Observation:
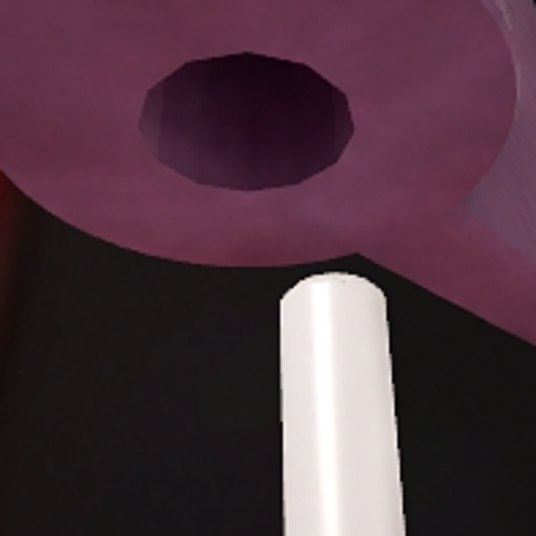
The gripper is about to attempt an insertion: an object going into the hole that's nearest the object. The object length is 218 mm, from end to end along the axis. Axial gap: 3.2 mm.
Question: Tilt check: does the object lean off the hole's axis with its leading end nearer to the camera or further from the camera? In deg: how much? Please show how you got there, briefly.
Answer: If it were straight, the object would be seen about 61° from end-on
It's seen about 70° from end-on
Its rear end leans 70 - 61 = 9° further from the camera, so its leading end points nearer to the camera
Answer: 9° nearer
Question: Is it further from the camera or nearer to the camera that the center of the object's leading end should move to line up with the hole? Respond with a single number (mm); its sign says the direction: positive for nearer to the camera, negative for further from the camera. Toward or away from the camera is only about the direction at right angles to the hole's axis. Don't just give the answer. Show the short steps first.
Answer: Leading end at (332, 286), hole at (247, 128)
Gap along the axis ≈ 3.2 mm
Pushed straight in, it lands at (329, 227)
Its miss has a component of 99.2 px further from the camera
Scale that way ≈ 13.5 px/mm
Offset = 99.2 / 13.5 = 7.3 mm
Answer: +7.3
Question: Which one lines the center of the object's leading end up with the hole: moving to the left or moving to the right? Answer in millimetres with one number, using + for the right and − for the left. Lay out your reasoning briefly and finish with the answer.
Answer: Leading end at (332, 286), hole at (247, 128)
Gap along the axis ≈ 3.2 mm
Pushed straight in, it lands at (329, 227)
Its miss has a component of 80.0 px to the right
Scale that way ≈ 22.74 px/mm
Offset = 80.0 / 22.74 = 3.5 mm
Answer: -3.5
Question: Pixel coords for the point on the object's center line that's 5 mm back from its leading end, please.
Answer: (338, 399)
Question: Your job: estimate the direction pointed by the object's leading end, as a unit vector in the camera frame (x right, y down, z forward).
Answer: [-0.04, -0.86, 0.50]
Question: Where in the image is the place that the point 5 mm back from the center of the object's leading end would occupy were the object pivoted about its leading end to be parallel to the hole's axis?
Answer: (336, 393)
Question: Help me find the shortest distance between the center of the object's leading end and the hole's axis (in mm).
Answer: 8.1
